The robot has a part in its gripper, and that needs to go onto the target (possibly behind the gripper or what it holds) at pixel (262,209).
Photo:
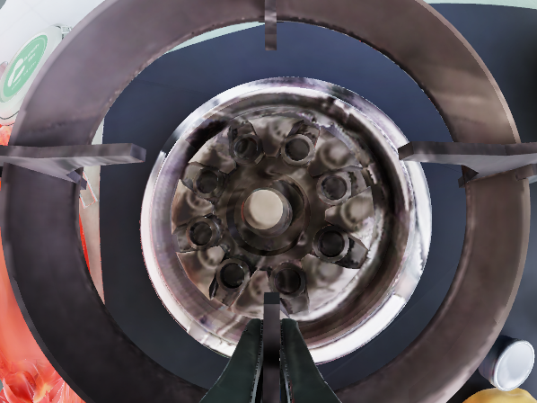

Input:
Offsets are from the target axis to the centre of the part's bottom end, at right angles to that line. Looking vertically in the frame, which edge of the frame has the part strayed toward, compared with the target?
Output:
The top edge
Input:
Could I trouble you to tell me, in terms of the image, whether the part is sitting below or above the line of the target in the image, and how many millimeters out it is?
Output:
Above, 3 mm
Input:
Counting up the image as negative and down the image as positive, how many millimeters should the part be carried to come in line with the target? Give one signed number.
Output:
+3 mm
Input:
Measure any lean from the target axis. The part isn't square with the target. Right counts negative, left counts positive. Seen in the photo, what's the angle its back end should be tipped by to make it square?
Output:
9°
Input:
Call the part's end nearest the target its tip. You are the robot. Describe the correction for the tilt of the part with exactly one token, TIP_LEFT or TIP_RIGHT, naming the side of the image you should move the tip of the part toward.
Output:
TIP_RIGHT
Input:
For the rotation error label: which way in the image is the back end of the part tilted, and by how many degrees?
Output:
Right, 9°
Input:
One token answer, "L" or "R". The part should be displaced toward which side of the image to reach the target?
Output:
L
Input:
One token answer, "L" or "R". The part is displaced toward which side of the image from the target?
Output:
R
